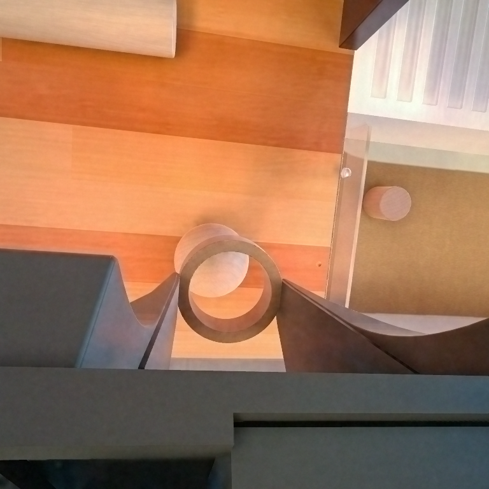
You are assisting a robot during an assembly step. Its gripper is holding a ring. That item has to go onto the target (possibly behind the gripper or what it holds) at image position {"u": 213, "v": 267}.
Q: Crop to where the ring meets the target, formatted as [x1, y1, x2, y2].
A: [160, 220, 290, 350]
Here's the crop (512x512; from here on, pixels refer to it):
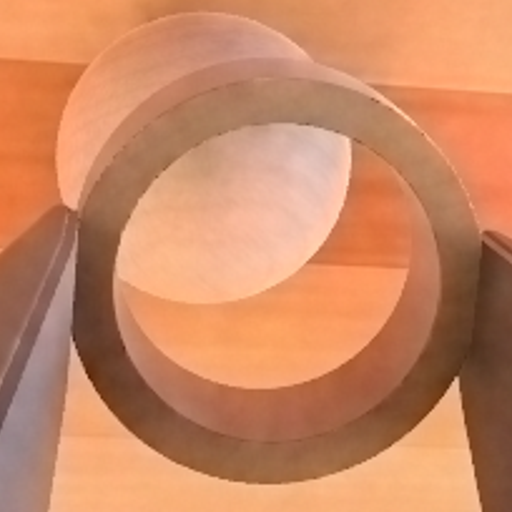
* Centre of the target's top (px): [213, 186]
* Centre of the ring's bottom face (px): [265, 246]
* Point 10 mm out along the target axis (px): [218, 203]

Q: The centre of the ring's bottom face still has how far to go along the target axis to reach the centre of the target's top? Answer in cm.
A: Hard to tell from nearly end-on: probably 1.30 to 3.30 cm. A side view would help.

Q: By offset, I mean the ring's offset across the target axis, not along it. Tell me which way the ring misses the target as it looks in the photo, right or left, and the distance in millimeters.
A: Right, 3.7 millimeters

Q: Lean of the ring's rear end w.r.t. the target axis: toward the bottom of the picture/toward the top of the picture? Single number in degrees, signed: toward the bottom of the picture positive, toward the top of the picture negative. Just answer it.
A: +0.2
